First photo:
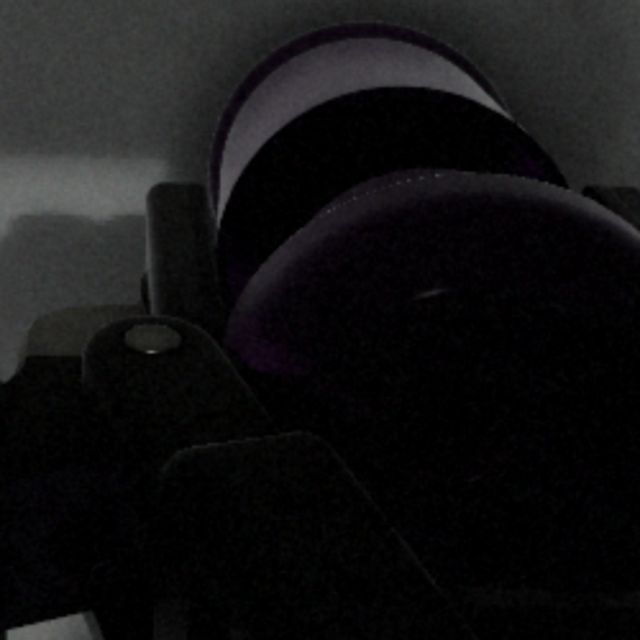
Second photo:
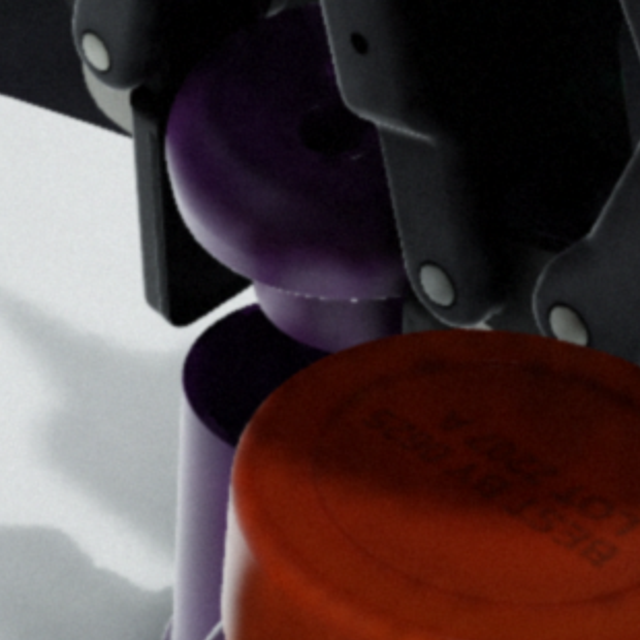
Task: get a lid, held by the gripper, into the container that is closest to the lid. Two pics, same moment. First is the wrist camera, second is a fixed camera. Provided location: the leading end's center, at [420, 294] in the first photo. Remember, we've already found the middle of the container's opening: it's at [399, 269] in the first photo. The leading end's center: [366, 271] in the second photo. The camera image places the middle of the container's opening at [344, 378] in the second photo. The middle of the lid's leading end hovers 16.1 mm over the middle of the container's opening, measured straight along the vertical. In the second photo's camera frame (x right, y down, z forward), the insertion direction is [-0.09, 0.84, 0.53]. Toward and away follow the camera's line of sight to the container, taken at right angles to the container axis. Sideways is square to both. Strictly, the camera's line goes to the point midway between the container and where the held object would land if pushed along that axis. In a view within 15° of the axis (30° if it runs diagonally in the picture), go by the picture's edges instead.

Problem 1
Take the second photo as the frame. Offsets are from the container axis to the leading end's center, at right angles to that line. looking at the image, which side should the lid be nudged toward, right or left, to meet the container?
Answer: left
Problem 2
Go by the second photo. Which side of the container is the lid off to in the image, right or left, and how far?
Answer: Right, 1.5 mm
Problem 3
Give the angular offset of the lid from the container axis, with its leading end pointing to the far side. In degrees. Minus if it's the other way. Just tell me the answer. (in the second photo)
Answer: 13.1
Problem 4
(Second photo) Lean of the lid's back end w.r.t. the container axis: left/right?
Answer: left
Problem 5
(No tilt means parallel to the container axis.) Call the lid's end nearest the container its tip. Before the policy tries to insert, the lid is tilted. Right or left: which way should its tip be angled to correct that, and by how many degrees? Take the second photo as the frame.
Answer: Left, 6.1 degrees
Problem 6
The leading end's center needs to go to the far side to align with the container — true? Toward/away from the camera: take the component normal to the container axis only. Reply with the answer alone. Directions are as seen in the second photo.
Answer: no
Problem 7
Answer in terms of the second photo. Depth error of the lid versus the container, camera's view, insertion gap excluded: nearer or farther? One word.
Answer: farther
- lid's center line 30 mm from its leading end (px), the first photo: [483, 475]
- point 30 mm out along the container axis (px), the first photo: [432, 355]
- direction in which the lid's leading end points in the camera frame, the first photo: [0.02, -0.34, 0.94]
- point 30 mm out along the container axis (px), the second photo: [362, 180]
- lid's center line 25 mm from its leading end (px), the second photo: [358, 122]
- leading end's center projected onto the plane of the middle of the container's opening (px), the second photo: [356, 375]
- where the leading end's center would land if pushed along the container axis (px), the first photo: [403, 253]
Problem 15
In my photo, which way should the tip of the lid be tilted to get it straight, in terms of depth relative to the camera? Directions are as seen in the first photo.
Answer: Away from the camera
